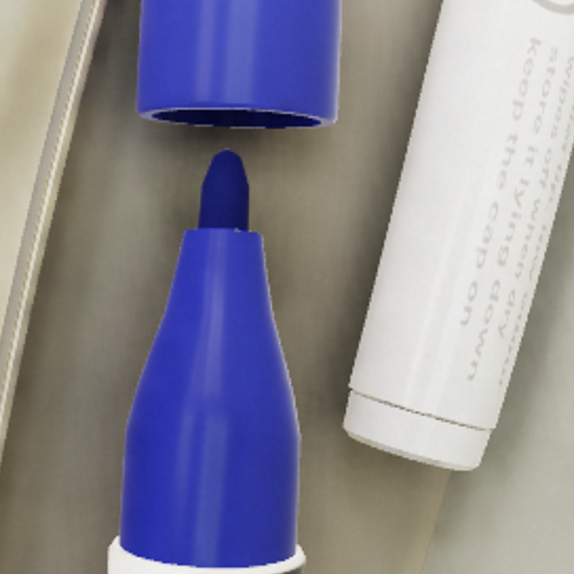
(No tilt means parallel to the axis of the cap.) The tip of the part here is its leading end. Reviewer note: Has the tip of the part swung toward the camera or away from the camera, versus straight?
The tip has swung 7° away from the camera.

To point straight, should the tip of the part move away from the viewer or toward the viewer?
toward

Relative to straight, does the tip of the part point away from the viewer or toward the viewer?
away

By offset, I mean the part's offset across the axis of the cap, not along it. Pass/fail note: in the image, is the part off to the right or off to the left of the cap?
Off to the left

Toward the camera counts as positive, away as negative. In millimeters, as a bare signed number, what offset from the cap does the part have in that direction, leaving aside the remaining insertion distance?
5.1
